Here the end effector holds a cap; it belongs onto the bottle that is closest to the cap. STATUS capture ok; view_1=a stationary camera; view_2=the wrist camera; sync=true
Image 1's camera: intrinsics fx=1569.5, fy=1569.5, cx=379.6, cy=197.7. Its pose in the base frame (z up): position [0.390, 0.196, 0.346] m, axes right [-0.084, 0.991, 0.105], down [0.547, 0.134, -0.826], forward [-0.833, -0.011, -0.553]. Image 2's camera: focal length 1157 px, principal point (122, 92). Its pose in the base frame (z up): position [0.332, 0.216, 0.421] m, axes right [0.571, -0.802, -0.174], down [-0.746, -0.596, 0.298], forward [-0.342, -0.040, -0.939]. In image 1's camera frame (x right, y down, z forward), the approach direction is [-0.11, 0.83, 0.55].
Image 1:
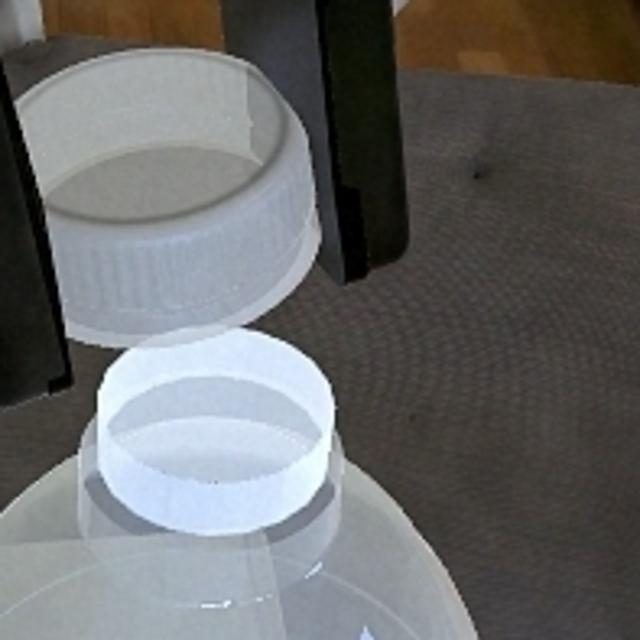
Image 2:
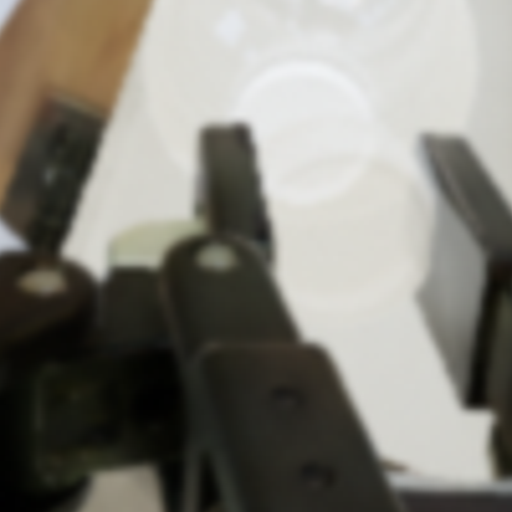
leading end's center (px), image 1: (161, 236)

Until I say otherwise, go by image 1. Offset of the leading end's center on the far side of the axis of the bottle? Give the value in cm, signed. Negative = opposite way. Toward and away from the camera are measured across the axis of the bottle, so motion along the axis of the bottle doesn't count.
+0.14

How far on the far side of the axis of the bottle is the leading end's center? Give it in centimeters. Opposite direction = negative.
+0.14
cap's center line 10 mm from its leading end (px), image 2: (339, 235)

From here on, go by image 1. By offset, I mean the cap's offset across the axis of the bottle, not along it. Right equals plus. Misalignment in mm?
-5.6 mm

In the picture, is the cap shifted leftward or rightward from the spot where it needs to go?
It's shifted leftward.
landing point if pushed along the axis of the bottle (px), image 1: (156, 386)
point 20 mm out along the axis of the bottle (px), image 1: (228, 222)
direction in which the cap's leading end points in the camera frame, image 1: [0.03, 0.77, 0.64]
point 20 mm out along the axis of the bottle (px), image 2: (297, 188)

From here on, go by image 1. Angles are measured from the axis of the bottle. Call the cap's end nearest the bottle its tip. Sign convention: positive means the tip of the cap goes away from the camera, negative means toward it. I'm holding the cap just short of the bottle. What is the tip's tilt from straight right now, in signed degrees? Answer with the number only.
5

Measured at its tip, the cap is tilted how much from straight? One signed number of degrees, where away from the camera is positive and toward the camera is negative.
+5°
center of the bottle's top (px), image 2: (301, 140)
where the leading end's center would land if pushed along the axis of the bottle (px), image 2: (328, 164)

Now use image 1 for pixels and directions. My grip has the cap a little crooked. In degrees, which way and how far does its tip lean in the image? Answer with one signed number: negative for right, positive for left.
-8°

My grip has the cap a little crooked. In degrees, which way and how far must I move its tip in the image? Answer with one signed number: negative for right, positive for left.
8°
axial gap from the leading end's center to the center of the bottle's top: 1.71 cm
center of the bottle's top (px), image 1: (217, 398)
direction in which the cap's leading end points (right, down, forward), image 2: [0.01, -0.29, 0.96]
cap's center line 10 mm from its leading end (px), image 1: (147, 145)
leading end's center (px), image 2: (327, 207)
